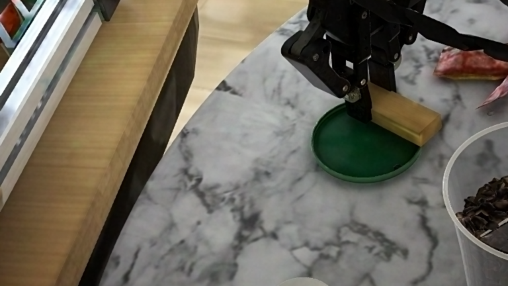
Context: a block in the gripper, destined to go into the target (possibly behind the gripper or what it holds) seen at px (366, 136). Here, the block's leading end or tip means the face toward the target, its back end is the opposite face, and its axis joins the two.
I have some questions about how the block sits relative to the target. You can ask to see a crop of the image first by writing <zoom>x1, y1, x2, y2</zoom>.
<zoom>228, 6, 508, 286</zoom>
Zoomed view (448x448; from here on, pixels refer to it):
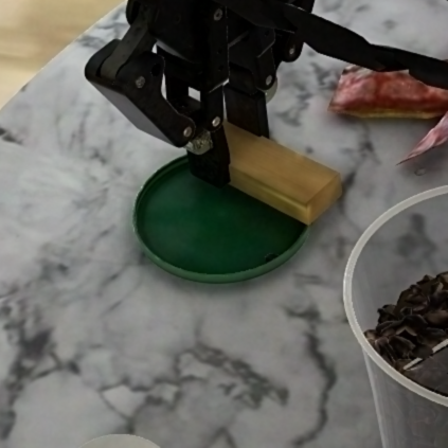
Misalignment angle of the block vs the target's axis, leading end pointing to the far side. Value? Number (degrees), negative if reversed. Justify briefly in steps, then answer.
If it were straight, the block would be seen about 45° from end-on
It's seen about 47° from end-on
Its back end leans 47 - 45 = 2° to the far side, so its leading end points to the near side
So: -2
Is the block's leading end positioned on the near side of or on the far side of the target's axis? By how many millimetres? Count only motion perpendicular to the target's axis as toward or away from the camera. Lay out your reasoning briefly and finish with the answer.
Leading end at (263, 179), target at (220, 208)
Gap along the axis ≈ 2.8 mm
Pushed straight in, it lands at (263, 183)
Its miss has a component of 21.0 px to the far side
Scale that way ≈ 1.47 px/mm
Offset = 21.0 / 1.47 = 14.3 mm
So: Far side, 14.3 mm
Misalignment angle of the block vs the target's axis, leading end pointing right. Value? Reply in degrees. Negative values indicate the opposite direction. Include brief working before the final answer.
Leading end at (263, 179)
10 mm back along its center line: (261, 164)
If it were straight, that would be at (262, 164)
The difference has a component of 0.8 px left
At about 2.11 px/mm, that's 0.8 / 2.11 = 0.4 mm
Its back end leans asin(0.4 / 10) = 2° that way, so its leading end points right
So: +2
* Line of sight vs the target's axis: 44°
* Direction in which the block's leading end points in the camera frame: [0.22, 0.70, 0.68]
